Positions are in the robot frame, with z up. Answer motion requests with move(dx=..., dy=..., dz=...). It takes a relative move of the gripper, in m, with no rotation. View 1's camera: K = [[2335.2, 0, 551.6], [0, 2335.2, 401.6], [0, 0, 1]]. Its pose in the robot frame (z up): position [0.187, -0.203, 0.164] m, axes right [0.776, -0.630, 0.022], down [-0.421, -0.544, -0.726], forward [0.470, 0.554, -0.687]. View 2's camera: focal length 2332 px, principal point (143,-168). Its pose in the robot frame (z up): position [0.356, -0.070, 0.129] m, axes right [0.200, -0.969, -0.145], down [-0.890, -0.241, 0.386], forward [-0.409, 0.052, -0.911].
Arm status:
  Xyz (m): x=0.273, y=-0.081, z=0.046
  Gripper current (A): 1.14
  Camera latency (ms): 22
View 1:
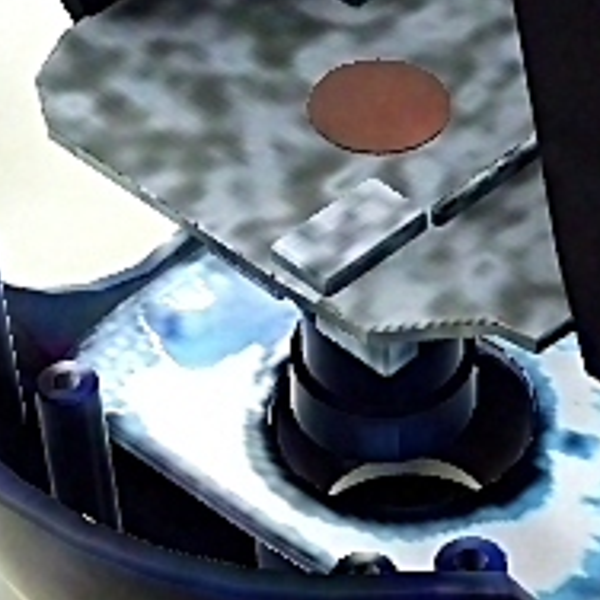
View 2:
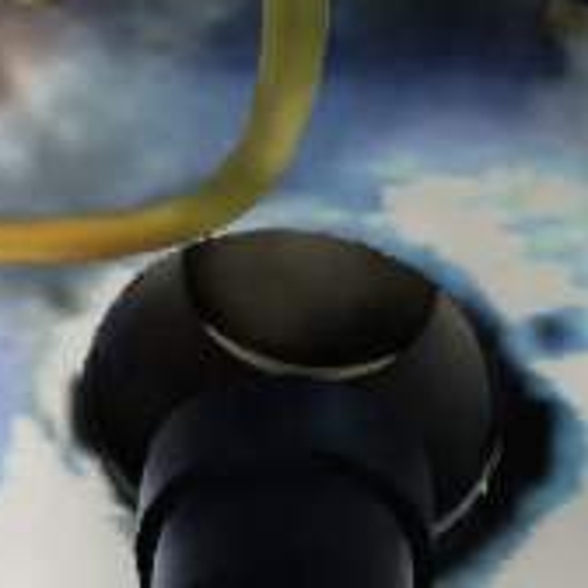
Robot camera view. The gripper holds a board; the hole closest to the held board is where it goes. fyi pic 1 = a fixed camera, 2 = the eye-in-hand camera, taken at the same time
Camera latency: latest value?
22 ms

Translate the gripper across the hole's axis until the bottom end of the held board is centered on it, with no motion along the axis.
move(dx=0.002, dy=0.001, dz=0.000)
